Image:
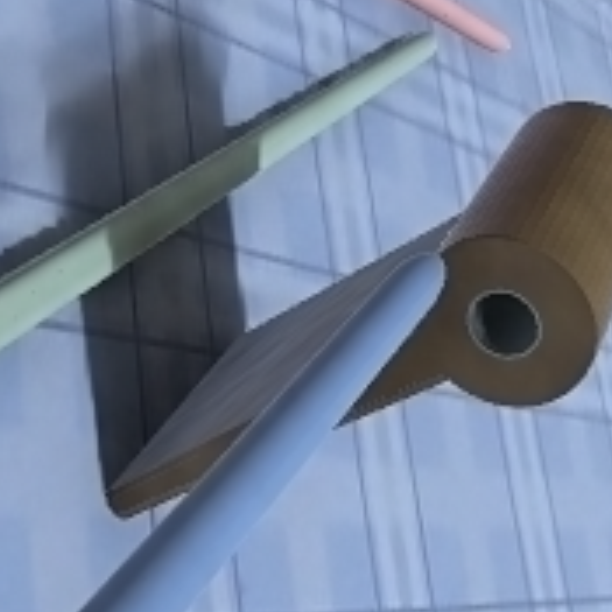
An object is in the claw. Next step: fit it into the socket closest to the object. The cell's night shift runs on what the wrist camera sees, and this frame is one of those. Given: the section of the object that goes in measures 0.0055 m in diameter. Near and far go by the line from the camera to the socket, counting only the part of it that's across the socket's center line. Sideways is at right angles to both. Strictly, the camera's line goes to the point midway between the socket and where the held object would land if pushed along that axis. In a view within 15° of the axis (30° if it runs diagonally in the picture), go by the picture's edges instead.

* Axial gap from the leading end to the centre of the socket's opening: 0.9 mm
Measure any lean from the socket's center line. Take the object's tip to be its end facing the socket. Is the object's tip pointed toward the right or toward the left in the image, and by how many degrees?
Toward the right, 4°
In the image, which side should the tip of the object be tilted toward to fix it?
Left
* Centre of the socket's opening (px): [503, 324]
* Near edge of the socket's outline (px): [519, 298]
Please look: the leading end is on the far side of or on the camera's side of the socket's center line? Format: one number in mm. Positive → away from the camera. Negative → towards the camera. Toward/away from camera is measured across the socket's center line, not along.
-2.9
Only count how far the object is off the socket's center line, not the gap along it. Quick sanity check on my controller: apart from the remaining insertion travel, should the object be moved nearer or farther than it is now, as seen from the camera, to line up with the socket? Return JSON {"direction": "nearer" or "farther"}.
{"direction": "farther"}
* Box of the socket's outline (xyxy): [470, 292, 537, 355]
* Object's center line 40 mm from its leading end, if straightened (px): [289, 480]
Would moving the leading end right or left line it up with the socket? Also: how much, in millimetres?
Right, 9.4 mm
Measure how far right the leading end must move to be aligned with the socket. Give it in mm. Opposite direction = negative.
9.4
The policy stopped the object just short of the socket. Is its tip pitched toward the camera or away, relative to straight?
Its tip is pitched toward the camera.
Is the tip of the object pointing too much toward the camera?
Yes
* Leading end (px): [436, 259]
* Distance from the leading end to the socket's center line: 9.8 mm
